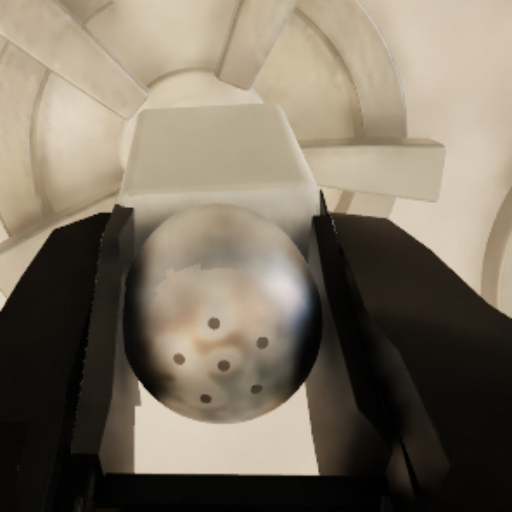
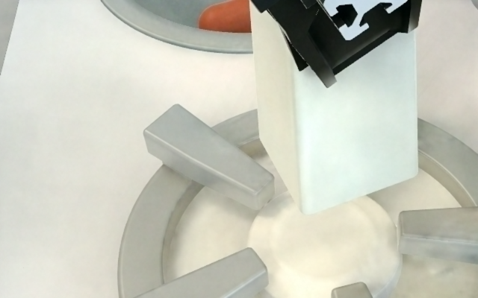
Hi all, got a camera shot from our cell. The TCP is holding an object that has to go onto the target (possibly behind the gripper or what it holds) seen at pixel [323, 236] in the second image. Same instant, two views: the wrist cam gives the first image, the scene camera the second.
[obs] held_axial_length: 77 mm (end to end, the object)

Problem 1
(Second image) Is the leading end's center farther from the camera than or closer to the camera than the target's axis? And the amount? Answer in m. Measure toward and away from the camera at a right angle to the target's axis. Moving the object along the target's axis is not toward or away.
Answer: Farther, 0.0008 m
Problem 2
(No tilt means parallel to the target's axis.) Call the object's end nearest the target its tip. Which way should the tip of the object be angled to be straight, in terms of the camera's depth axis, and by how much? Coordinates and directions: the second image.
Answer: Away from the camera, 3°
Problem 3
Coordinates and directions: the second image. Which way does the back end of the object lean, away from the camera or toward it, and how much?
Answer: Away from the camera, 3 degrees.
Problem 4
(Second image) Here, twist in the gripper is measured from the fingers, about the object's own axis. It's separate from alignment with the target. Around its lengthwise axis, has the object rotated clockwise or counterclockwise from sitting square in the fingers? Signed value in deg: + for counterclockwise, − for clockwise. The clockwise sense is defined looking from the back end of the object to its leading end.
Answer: 2
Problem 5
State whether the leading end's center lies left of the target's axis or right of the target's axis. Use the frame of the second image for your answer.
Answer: Right
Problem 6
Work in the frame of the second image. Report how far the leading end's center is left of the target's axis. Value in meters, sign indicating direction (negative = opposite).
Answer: -0.0032
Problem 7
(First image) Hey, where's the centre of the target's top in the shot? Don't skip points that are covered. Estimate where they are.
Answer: (199, 152)
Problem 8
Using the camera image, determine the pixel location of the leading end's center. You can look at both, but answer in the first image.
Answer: (212, 175)
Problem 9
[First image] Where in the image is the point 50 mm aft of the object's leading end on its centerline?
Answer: (220, 267)
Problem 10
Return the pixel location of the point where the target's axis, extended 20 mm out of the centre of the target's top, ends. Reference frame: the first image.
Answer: (204, 169)
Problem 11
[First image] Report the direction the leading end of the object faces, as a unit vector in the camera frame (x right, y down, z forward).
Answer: [0.02, -0.22, 0.97]
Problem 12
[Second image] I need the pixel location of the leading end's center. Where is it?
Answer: (335, 154)
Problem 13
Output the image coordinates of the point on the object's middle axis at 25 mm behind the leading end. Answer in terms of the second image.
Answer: (332, 86)
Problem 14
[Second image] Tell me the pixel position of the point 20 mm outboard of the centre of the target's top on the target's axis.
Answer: (323, 198)
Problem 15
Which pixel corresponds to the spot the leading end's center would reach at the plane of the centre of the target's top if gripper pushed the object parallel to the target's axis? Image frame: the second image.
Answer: (333, 235)
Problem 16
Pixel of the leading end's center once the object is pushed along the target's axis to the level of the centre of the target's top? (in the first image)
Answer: (200, 142)
